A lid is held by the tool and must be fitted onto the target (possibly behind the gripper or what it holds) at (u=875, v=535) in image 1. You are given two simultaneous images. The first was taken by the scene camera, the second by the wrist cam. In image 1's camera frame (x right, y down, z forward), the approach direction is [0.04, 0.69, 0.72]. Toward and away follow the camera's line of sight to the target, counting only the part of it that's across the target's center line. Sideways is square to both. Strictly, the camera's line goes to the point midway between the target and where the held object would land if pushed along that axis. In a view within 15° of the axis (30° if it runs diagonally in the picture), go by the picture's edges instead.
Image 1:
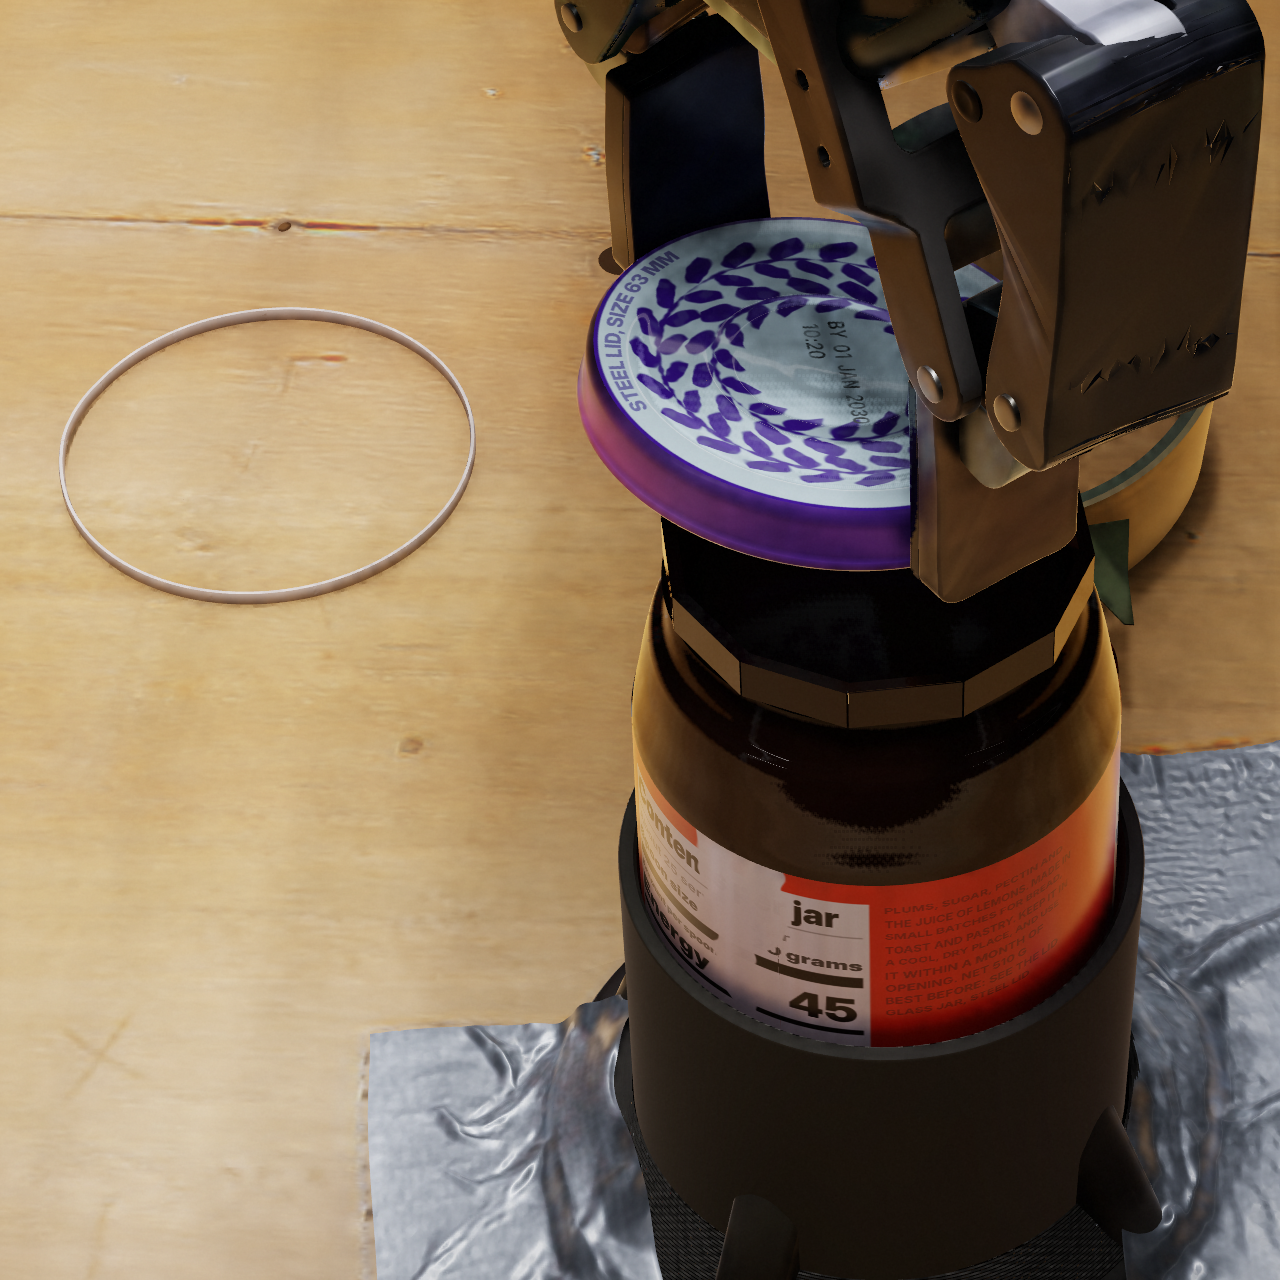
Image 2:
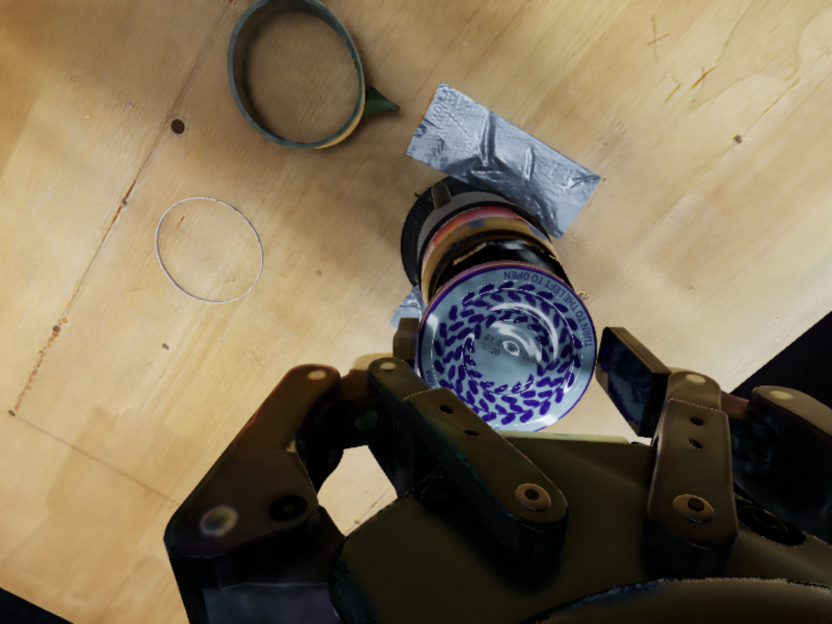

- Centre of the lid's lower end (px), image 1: [821, 412]
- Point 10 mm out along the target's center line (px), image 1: [875, 483]
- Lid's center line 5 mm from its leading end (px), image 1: [826, 382]
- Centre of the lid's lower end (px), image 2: [502, 348]
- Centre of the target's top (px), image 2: [504, 312]
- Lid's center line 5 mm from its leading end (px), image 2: [505, 351]
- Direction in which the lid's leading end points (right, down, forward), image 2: [0.02, -0.18, 0.98]
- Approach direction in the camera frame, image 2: [0.03, -0.34, 0.94]
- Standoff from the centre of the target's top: 24 mm
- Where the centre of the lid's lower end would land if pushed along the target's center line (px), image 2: [494, 325]
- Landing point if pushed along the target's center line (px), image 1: [824, 536]
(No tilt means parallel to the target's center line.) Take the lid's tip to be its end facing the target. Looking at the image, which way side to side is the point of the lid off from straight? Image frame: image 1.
Left
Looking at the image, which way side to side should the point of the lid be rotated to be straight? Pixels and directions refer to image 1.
Right
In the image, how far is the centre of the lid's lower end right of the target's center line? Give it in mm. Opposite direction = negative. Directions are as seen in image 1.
-7
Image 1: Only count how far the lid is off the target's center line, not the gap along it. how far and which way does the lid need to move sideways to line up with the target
7 mm right
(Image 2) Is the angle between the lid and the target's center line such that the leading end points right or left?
Left
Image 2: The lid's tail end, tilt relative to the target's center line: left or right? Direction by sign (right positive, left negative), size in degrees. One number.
4.4
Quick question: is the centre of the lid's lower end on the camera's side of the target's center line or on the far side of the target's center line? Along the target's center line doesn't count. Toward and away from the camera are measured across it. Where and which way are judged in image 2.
Far side
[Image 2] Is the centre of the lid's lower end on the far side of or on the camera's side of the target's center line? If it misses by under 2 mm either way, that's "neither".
Far side
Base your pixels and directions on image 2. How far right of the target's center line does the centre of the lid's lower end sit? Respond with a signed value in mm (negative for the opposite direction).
-6
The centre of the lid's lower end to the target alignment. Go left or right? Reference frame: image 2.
Right
